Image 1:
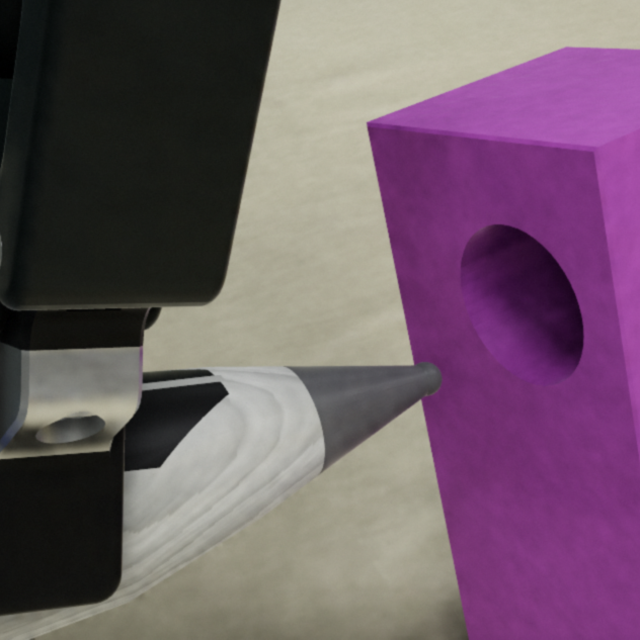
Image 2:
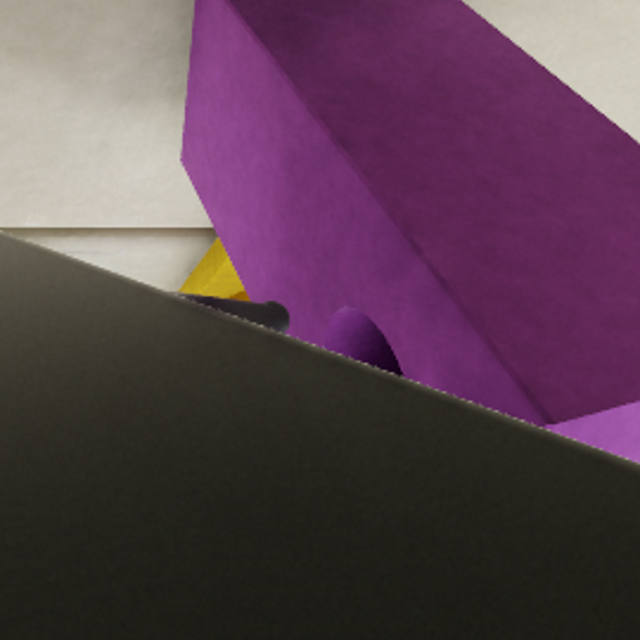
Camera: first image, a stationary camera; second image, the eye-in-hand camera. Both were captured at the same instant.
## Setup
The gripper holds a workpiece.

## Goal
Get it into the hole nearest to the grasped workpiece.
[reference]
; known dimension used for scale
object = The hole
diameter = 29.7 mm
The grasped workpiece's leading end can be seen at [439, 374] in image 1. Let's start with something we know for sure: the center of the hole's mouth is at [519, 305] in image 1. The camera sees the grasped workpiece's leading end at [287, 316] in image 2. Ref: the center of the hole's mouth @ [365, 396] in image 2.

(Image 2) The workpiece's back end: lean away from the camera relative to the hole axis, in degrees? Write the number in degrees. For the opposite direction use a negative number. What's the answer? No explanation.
-8.6
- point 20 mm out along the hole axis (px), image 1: [433, 349]
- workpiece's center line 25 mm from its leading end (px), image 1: [316, 415]
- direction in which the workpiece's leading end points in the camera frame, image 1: [0.85, -0.24, 0.47]
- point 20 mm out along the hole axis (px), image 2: [254, 423]
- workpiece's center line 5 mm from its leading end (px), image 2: [260, 321]
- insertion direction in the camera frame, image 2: [0.95, -0.12, 0.30]
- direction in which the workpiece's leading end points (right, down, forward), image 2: [0.90, -0.07, 0.44]
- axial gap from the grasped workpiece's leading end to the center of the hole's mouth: 1.14 cm
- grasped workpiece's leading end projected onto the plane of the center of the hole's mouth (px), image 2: [348, 303]
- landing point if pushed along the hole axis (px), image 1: [485, 350]
